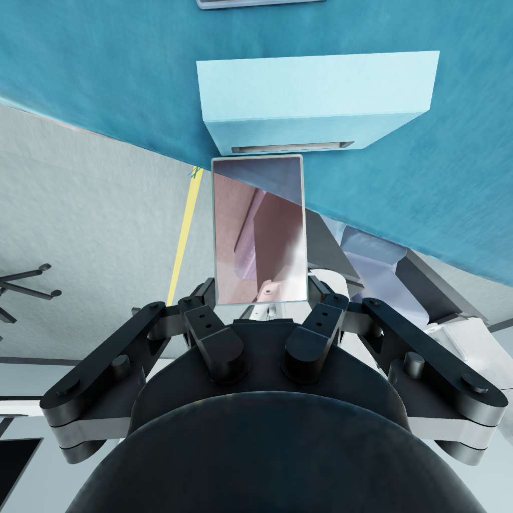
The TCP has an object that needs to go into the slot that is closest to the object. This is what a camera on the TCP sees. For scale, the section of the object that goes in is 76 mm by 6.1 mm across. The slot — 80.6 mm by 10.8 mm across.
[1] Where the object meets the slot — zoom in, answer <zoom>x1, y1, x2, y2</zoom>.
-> <zoom>130, 50, 430, 350</zoom>
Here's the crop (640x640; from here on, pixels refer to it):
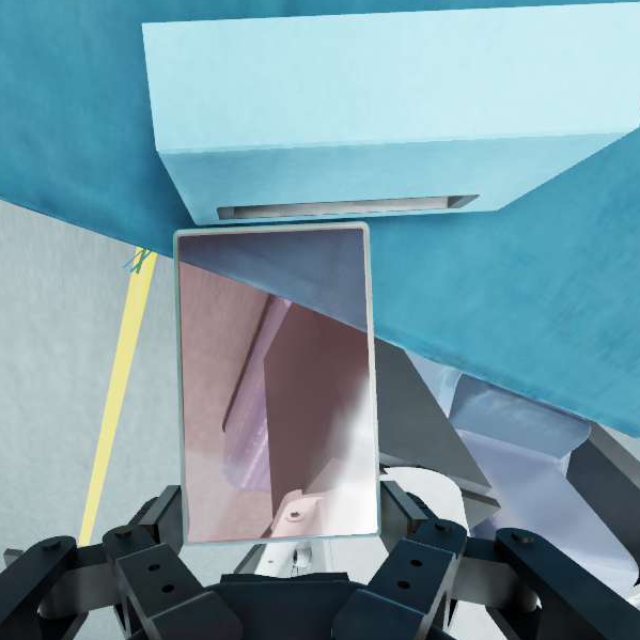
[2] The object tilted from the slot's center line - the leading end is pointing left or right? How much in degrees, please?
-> 1 degree left
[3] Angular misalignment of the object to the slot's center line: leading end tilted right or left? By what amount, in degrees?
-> 1 degree left
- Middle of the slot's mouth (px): (345, 207)
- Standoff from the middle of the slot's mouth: 2 mm
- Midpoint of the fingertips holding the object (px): (281, 500)
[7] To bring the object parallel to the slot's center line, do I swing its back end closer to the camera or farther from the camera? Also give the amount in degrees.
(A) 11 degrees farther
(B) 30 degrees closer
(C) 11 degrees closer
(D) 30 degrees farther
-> A
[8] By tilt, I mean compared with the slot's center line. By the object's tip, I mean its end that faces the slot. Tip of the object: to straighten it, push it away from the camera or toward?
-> Toward
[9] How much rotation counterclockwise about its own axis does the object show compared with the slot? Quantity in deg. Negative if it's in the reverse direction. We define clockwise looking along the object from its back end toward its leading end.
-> +2
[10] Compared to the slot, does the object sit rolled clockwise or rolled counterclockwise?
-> Counterclockwise
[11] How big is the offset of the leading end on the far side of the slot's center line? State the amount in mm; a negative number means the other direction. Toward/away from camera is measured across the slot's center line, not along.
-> +7
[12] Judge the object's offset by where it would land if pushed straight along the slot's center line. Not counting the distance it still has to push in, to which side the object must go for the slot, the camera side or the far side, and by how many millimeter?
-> To the camera side, 7 mm.
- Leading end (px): (269, 227)
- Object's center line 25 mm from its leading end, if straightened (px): (272, 296)
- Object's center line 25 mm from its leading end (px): (272, 293)
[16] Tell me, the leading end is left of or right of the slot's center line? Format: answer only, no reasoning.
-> Left
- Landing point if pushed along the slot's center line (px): (269, 221)
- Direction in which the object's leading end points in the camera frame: [-0.04, -1.00, -0.06]
